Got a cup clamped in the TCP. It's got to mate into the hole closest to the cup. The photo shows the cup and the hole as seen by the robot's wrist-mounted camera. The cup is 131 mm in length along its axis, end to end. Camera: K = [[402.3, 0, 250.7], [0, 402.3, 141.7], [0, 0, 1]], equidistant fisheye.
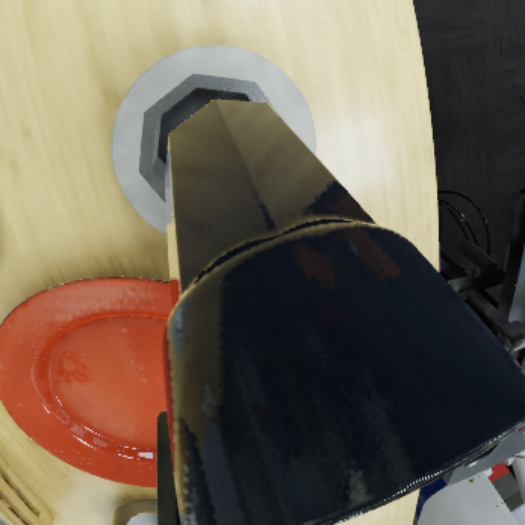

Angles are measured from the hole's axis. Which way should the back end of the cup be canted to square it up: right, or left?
It should be canted left.
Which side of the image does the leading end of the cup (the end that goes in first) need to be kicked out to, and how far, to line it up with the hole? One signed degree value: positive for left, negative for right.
-8.5°
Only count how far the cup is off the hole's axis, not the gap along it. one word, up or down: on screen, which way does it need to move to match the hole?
down
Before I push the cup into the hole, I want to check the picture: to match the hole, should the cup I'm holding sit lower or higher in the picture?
lower
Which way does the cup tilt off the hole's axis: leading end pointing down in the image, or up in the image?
Up
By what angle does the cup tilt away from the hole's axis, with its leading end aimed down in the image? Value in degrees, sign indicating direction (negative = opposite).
-19.1
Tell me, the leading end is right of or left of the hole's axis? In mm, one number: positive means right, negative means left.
5
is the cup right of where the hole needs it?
yes
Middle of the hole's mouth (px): (214, 151)
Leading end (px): (229, 157)
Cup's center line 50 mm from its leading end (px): (265, 245)
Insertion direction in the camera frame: [-0.12, -0.20, 0.97]
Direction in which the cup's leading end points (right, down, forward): [-0.26, -0.51, 0.82]
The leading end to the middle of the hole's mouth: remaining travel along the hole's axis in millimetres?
Unclear when looking along the axis: probably 29 to 50 mm. A look from the side would settle it.
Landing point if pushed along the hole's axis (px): (224, 139)
